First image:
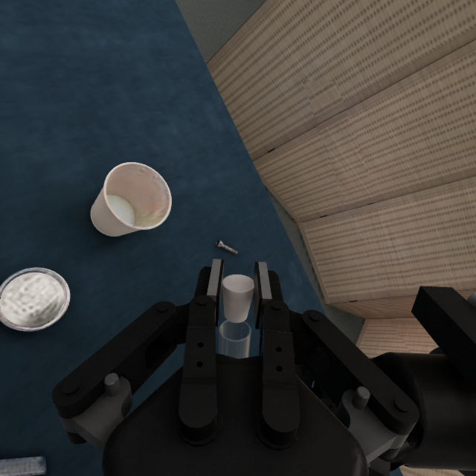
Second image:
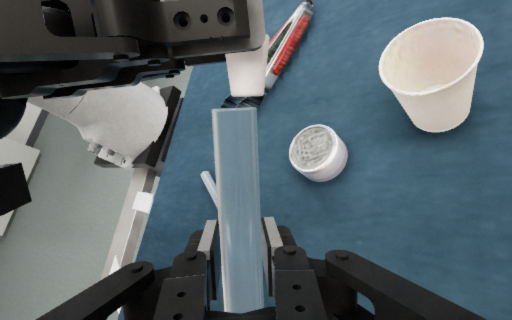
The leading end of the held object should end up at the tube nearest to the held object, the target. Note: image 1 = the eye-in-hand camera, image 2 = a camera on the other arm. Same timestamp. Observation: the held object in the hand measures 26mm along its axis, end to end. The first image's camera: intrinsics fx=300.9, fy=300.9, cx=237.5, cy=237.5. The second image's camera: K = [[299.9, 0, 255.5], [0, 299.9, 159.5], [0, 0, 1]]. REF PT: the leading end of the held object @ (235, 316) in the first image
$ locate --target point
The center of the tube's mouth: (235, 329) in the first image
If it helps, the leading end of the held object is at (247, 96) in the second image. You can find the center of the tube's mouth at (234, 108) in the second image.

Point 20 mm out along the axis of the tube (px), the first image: (236, 304)
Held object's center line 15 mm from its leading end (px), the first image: (237, 297)
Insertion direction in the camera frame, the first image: [-0.05, 0.90, 0.42]
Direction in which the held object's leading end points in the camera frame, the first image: [-0.07, 0.91, 0.41]
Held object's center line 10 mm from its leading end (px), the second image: (247, 73)
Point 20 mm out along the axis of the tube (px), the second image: (231, 63)
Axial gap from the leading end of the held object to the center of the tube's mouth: 0.005 m
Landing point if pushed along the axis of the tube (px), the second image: (248, 107)
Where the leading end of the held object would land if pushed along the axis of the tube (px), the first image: (235, 322)
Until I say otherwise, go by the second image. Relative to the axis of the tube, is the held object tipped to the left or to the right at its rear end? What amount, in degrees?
1.1° right
